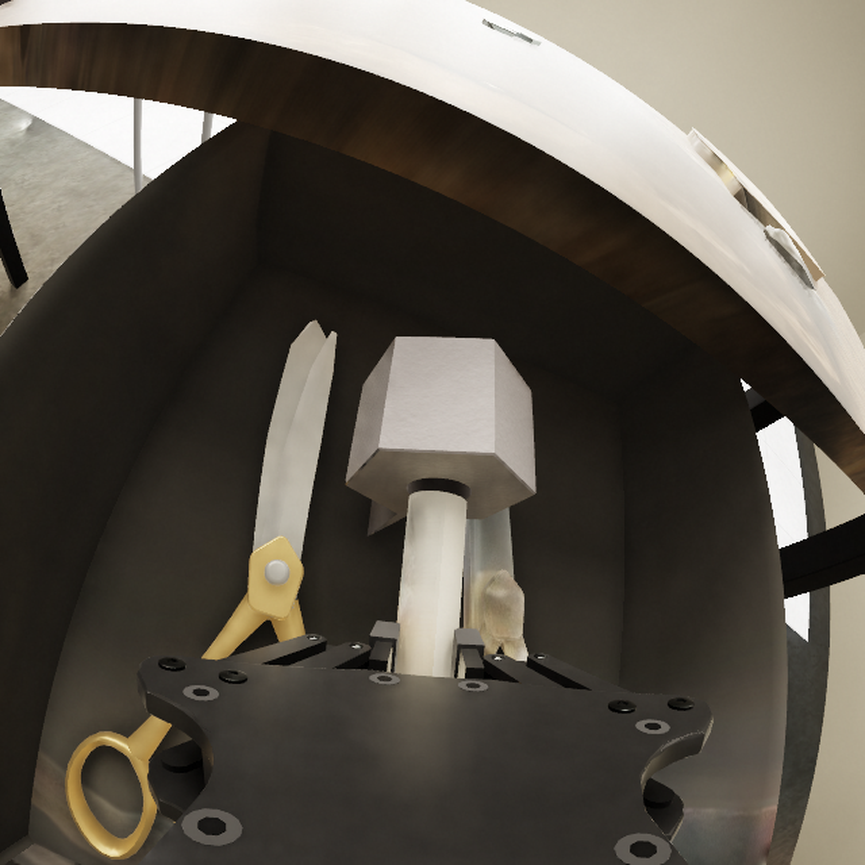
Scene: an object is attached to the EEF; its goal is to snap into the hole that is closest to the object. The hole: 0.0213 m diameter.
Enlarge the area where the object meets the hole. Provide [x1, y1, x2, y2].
[300, 400, 600, 700]
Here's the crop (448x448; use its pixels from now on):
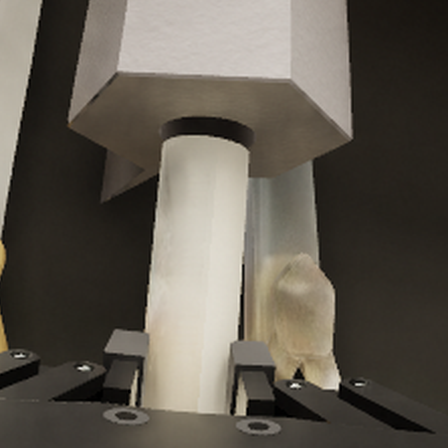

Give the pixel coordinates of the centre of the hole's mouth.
(207,135)

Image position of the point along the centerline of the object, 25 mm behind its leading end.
(196,266)

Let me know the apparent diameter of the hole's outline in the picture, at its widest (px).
98

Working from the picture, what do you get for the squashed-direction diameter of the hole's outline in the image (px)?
37

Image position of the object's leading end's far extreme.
(205,160)

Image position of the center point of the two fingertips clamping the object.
(186,376)

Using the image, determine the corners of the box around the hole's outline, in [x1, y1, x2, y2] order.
[158, 116, 256, 153]

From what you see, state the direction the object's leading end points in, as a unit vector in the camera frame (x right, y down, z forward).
[0.08, -0.90, 0.44]

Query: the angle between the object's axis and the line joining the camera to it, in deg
73

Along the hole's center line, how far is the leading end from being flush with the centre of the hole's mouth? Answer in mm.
4 mm

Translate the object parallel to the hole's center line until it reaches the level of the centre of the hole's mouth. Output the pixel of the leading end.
(207,131)

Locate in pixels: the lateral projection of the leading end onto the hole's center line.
(206,153)

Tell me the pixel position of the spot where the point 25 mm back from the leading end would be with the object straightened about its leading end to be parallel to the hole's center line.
(197,265)

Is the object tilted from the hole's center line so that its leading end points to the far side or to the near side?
near side

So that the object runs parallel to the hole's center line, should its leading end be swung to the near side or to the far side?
far side

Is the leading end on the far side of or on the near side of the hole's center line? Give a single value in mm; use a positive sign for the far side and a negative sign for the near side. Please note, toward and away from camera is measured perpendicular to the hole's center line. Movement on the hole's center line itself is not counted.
-2

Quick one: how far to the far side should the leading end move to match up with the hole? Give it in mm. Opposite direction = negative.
2

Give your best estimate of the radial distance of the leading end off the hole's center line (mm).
2

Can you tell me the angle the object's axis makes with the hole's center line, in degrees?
4
